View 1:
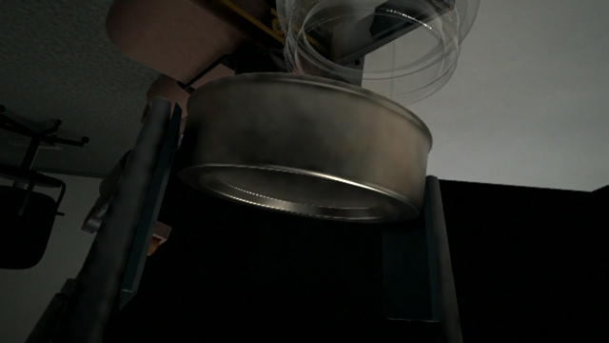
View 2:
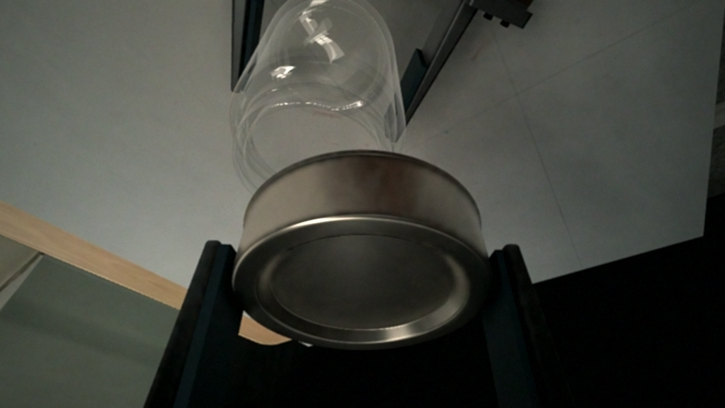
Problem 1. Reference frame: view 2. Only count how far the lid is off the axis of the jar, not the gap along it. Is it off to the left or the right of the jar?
right
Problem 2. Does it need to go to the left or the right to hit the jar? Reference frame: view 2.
left
